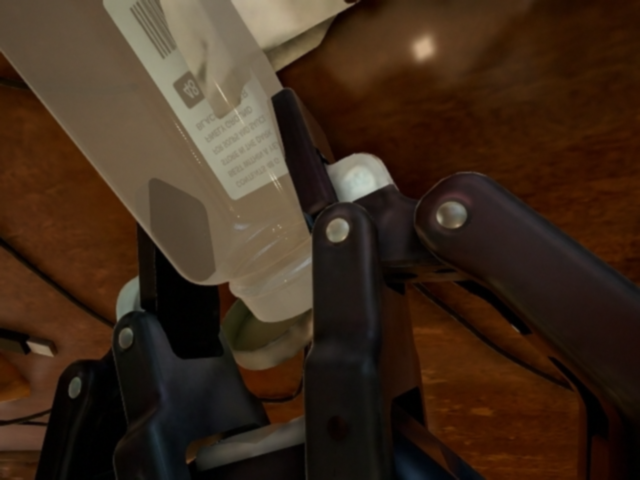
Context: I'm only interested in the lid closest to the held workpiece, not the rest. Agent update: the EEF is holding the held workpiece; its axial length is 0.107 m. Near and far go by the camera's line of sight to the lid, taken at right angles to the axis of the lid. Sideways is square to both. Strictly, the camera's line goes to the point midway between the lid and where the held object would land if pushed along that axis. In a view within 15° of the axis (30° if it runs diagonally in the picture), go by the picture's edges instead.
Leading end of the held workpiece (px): (301, 281)
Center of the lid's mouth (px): (268, 305)
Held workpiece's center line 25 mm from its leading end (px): (261, 218)
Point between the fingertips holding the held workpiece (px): (227, 153)
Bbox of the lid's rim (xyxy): [221, 269, 315, 349]
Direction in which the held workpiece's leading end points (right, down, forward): [0.47, 0.81, 0.35]
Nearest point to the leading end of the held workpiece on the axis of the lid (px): (251, 282)
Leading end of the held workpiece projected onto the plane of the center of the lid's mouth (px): (318, 307)

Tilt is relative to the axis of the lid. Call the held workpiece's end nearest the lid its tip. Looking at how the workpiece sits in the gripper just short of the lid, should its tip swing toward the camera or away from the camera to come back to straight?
Its tip should swing 4.7° away from the camera.

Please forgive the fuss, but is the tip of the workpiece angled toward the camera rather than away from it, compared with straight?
Yes

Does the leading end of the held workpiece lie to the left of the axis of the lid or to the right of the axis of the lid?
Right

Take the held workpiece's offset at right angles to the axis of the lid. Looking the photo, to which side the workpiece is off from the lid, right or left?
Right

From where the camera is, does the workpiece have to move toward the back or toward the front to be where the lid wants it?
back

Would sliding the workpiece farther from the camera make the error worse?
No
